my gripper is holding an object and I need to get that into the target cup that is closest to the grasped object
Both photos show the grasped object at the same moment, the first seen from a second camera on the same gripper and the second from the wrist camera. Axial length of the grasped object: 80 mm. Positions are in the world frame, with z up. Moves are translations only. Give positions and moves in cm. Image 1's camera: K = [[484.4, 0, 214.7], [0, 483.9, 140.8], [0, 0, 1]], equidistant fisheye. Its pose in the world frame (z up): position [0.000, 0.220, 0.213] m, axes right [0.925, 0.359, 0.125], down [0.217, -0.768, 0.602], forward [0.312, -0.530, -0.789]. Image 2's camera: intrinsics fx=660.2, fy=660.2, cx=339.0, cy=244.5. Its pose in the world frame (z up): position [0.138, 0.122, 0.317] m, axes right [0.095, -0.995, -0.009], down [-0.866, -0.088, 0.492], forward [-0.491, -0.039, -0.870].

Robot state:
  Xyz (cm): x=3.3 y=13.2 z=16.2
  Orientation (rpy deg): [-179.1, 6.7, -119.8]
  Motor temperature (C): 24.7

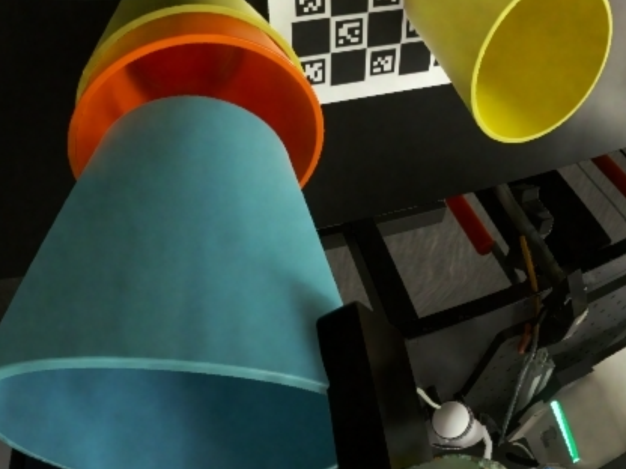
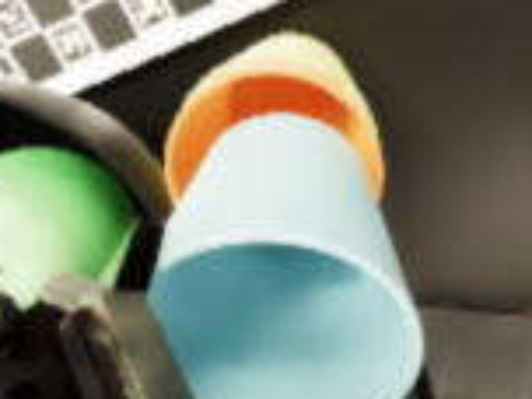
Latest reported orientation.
[-179.1, 6.7, -119.8]

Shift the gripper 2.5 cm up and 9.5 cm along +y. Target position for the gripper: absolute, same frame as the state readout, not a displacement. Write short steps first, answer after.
Now at x=3.3 y=13.2 z=16.2
Move by x=0.0 y=9.5 z=2.5
x: 3.3 + 0.0 = 3.3
y: 13.2 + 9.5 = 22.7
z: 16.2 + 2.5 = 18.7
Answer: x=3.3 y=22.7 z=18.7
